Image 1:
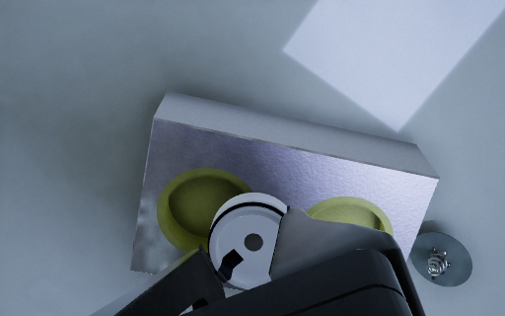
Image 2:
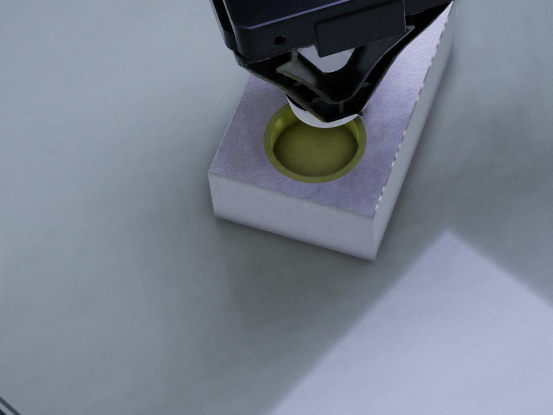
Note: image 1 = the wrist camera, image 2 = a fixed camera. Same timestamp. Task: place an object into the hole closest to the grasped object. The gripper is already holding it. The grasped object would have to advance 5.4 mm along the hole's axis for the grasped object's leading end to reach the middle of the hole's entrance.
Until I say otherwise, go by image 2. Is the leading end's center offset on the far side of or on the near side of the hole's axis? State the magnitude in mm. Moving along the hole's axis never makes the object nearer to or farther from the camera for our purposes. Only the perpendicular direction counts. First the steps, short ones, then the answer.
Image 2: leading end at x=330, y=92, hole at x=314, y=139
Image 1: leading end at x=254, y=233, hole at x=208, y=215
Let g be the gap along the axis, d the offset away from image 2's camera, and s the offset to the right in image 2
s ≈ 5.8 mm
In image 2 it looks 14.6 mm out along the axis: 0.54 g + 0.84 d - 0.01 s = 14.6
In image 1 it looks 3.5 mm out along the axis: 0.5 g - 0.28 d + 0.82 s = 3.5
Solving: g = 5.3 mm, d = 14.0 mm
=> 14.0 mm to the far side
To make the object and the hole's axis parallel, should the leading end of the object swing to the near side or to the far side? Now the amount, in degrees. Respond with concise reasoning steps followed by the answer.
Leading end at x=330, y=92
10 mm back along its center line: x=324, y=75
If it were straight, that would be at x=329, y=74
The difference has a component of 0.4 px to the near side
At about 2.63 px/mm, that's 0.4 / 2.63 = 0.2 mm
Its rear end leans asin(0.2 / 10) = 1° that way, so its leading end points to the far side
=> 1 degree to the near side
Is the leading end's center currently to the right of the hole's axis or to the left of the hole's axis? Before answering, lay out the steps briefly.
Leading end at x=330, y=92, hole at x=314, y=139
Gap along the axis ≈ 5.4 mm
Pushed straight in, it lands at x=331, y=101
Its miss has a component of 18.1 px right
Scale that way ≈ 3.13 px/mm
Offset = 18.1 / 3.13 = 5.8 mm
=> Right
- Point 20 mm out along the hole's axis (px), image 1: x=202, y=249
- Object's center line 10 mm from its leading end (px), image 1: x=253, y=246
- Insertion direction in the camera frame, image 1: [0.01, -0.40, 0.92]
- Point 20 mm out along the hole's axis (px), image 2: x=312, y=104
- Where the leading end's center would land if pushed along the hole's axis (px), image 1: x=254, y=225
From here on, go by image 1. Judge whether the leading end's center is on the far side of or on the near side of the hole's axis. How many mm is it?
2.3 mm to the far side
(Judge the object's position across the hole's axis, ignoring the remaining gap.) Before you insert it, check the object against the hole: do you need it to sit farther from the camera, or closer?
Closer
